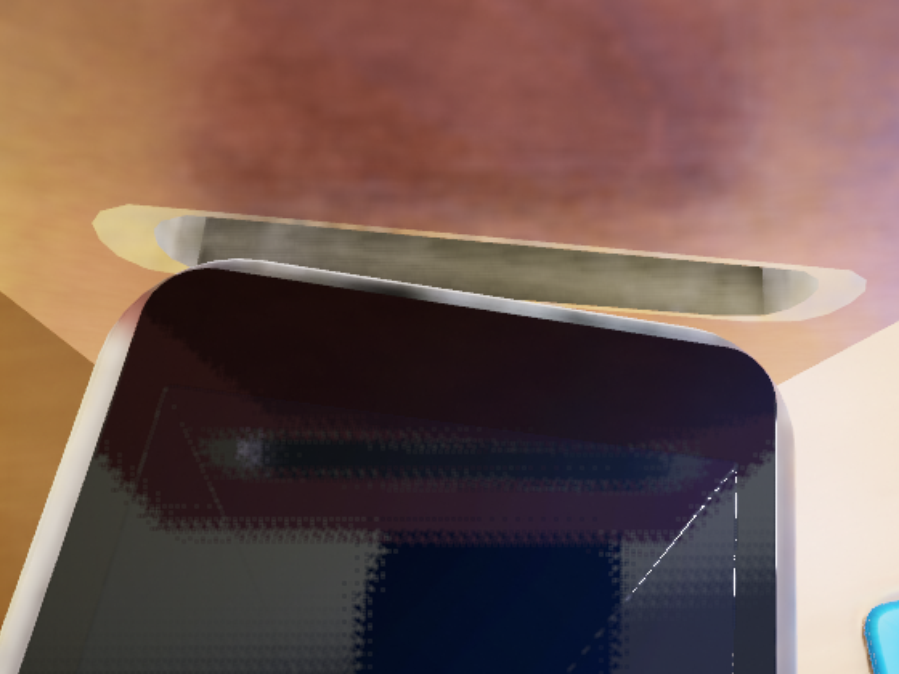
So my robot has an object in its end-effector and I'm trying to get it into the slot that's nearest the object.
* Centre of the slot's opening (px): (504, 273)
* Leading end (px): (480, 303)
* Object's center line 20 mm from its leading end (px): (432, 609)
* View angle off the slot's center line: 72°
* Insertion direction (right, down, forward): [0.02, -0.93, 0.38]
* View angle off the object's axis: 69°
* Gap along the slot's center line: 2.5 mm
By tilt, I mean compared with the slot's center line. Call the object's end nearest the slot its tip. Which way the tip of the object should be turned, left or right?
It should be turned to the left.
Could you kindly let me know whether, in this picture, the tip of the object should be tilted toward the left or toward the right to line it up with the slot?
The tip should be tilted toward the left.
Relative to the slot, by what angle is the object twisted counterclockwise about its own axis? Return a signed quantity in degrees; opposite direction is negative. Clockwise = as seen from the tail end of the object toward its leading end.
+1
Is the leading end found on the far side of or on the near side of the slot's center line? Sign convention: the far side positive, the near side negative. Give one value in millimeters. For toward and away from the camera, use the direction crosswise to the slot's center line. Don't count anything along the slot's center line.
-0.6
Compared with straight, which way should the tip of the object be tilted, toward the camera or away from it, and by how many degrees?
Toward the camera, 5°
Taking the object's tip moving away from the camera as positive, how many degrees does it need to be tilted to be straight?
-5°
